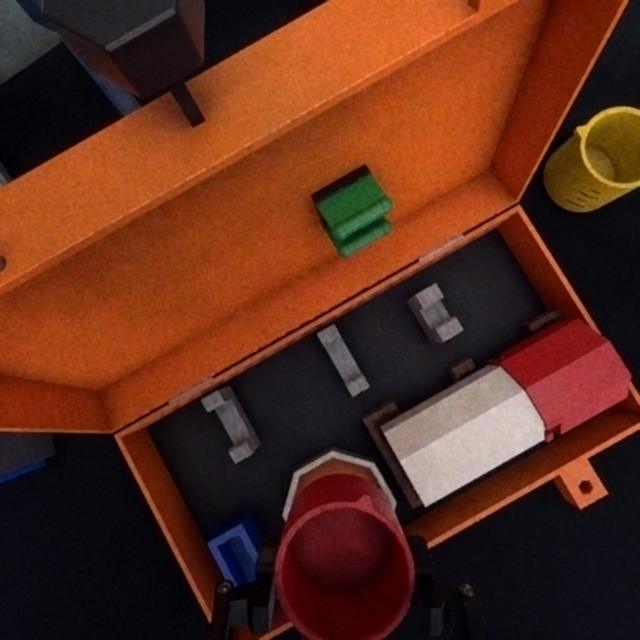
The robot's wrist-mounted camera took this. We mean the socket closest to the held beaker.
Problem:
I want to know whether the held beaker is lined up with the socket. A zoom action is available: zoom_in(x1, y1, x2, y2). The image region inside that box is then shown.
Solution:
zoom_in(250, 370, 490, 610)
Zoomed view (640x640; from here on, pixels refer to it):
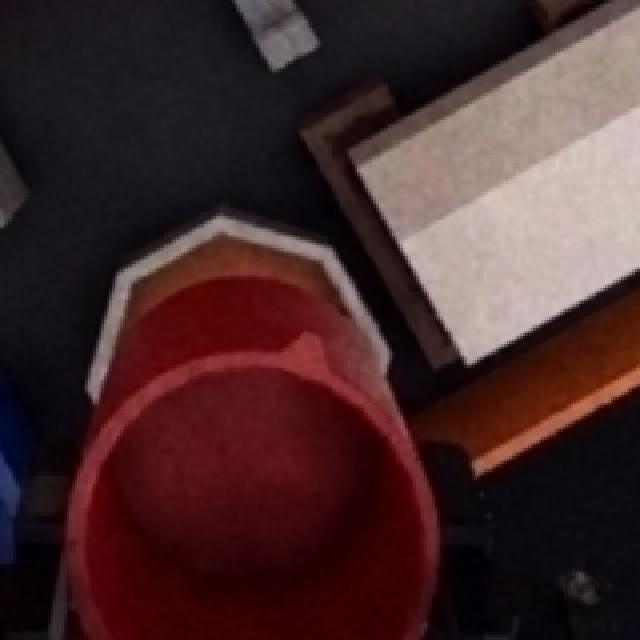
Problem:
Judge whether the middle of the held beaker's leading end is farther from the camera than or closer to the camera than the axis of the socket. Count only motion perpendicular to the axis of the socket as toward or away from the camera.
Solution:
Closer
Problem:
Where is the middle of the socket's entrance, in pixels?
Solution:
[238, 372]
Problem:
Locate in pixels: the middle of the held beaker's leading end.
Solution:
[244, 428]
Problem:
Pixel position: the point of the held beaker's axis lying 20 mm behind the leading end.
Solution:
[247, 477]
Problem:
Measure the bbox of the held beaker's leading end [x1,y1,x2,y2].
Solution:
[96, 275, 394, 586]
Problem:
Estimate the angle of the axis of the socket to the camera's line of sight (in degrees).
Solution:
21
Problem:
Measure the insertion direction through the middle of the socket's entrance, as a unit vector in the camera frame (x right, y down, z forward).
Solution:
[0.04, 0.07, 1.00]
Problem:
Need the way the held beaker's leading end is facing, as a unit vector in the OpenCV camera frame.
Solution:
[0.03, 0.10, 1.00]
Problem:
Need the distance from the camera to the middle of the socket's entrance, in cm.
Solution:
28.2 cm
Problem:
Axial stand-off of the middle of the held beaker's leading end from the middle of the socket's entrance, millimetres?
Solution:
50.9 mm
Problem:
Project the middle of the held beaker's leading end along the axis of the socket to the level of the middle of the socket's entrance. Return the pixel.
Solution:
[241, 332]
